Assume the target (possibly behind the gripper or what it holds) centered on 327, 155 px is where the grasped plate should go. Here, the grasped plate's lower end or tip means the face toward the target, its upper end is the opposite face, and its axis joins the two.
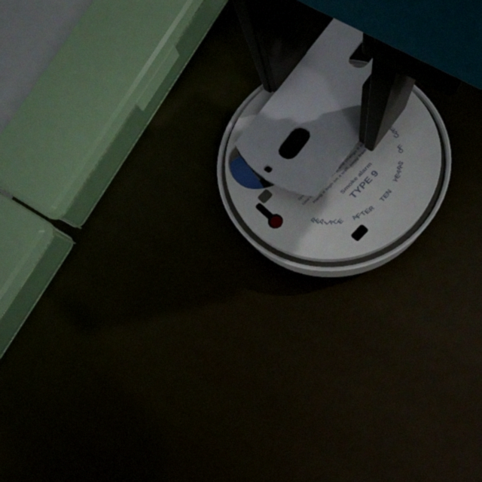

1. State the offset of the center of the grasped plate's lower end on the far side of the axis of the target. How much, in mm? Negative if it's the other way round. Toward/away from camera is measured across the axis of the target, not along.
20.3
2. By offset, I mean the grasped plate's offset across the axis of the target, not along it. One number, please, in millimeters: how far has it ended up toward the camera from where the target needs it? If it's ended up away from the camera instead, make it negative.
-20.3 mm
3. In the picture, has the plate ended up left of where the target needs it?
No
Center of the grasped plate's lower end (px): (329, 103)
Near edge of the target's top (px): (332, 260)
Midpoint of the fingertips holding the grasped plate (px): (331, 97)
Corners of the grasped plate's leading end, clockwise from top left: (378, 41), (386, 45), (279, 168), (272, 163)
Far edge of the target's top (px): (323, 63)
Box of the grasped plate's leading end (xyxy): [272, 41, 386, 168]
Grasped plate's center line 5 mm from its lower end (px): (329, 97)
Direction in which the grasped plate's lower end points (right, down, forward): [0.20, 0.26, 0.94]
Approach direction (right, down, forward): [0.20, 0.26, 0.94]
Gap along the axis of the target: 8.4 mm
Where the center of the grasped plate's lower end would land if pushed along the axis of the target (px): (330, 113)
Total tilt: 0°
